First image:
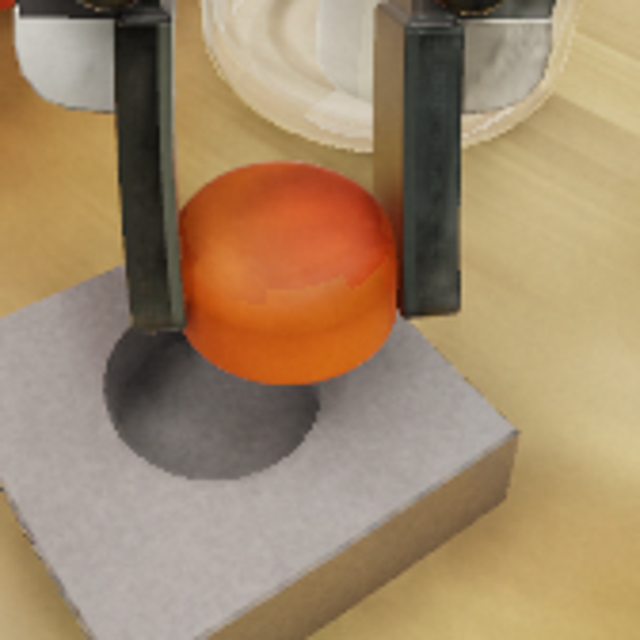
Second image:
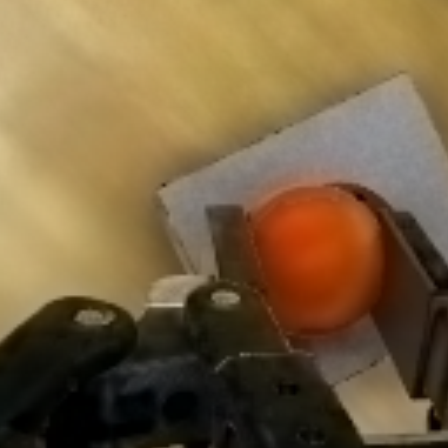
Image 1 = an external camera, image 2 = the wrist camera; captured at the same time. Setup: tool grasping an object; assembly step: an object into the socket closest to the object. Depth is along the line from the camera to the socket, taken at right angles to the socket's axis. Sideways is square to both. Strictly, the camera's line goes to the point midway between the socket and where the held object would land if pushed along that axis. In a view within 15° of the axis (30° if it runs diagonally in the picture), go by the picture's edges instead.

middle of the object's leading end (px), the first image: [287, 303]
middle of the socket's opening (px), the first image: [211, 382]
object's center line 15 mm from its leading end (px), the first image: [281, 213]
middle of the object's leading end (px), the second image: [303, 257]
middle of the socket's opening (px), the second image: [340, 252]
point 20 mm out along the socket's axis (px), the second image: [366, 249]
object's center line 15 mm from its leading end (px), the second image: [321, 264]
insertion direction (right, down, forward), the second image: [-0.03, 0.15, 0.99]
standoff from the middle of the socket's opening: 13.8 mm
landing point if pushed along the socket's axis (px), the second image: [290, 259]
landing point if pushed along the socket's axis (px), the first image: [290, 367]
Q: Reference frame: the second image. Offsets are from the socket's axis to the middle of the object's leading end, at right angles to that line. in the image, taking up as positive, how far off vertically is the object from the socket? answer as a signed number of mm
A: -1.3 mm
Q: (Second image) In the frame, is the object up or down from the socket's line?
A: It's down from the line in the frame.
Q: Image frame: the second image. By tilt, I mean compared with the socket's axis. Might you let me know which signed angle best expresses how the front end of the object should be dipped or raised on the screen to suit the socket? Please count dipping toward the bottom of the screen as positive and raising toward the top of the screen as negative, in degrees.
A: +6°
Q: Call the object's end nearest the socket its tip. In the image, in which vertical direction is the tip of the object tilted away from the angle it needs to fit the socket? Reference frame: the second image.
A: Up
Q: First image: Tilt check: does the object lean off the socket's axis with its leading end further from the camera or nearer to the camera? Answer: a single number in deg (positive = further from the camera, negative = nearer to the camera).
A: -6
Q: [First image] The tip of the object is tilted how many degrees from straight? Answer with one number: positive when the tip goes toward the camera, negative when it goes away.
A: +6°
